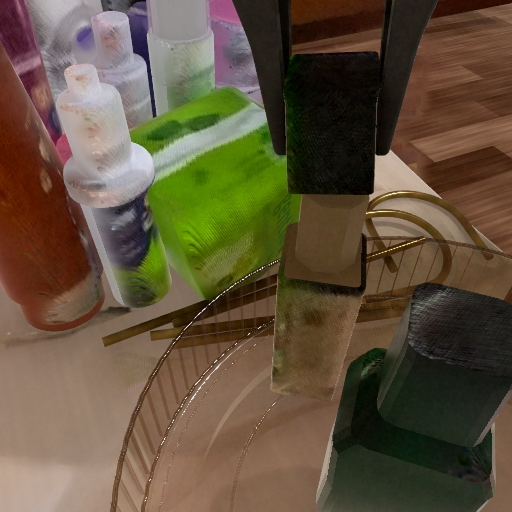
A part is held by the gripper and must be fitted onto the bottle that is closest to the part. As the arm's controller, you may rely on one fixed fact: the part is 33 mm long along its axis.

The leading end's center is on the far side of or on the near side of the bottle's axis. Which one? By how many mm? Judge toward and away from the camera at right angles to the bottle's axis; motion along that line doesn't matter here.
Far side, 6.7 mm
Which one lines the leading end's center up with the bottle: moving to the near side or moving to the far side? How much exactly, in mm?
Near side, 6.7 mm
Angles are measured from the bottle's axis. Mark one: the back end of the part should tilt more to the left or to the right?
right
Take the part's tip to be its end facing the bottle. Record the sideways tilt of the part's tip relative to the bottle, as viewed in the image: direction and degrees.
Right, 7.2°
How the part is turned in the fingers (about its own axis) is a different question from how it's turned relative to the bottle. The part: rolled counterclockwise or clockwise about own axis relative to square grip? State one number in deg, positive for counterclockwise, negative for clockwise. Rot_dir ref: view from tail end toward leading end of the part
-0.3
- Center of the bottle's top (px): x=335, y=187
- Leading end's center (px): x=331, y=166
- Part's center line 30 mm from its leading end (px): x=332, y=82
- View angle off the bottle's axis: 54.2°
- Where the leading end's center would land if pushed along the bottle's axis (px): x=330, y=175
